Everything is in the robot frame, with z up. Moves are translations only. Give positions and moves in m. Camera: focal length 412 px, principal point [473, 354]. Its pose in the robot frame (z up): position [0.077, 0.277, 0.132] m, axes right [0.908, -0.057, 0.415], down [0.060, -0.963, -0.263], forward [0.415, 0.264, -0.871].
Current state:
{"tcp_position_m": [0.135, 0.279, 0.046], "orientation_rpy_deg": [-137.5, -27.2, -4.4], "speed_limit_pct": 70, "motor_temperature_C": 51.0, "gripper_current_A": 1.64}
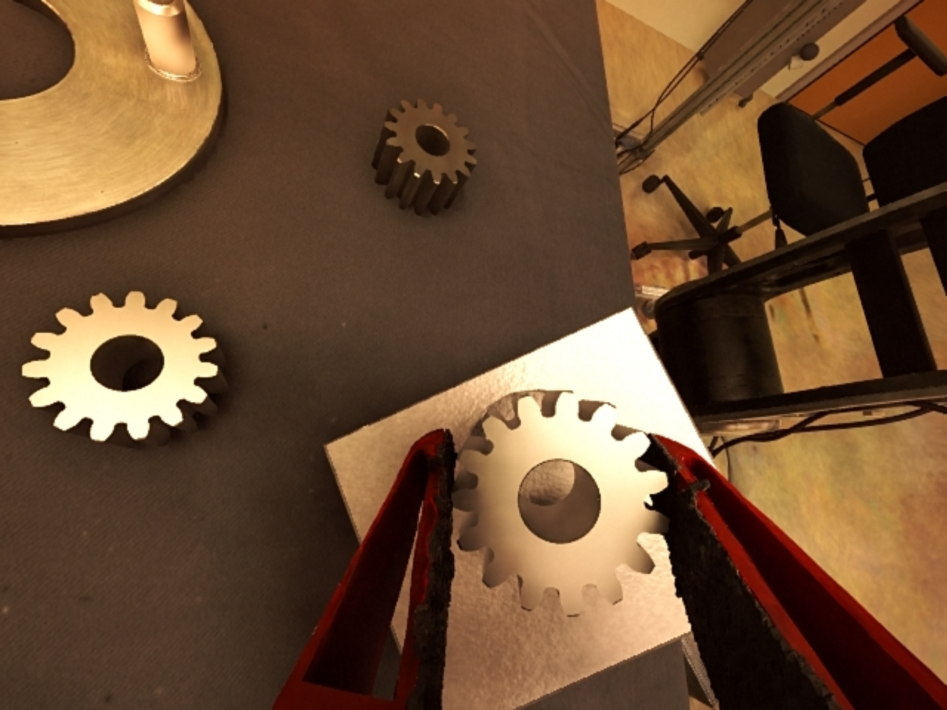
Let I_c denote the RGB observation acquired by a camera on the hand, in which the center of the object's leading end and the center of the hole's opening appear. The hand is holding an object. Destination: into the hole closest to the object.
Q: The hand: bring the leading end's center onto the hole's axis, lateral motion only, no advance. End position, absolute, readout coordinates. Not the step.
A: [0.135, 0.279, 0.046]

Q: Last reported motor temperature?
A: 51.0 C
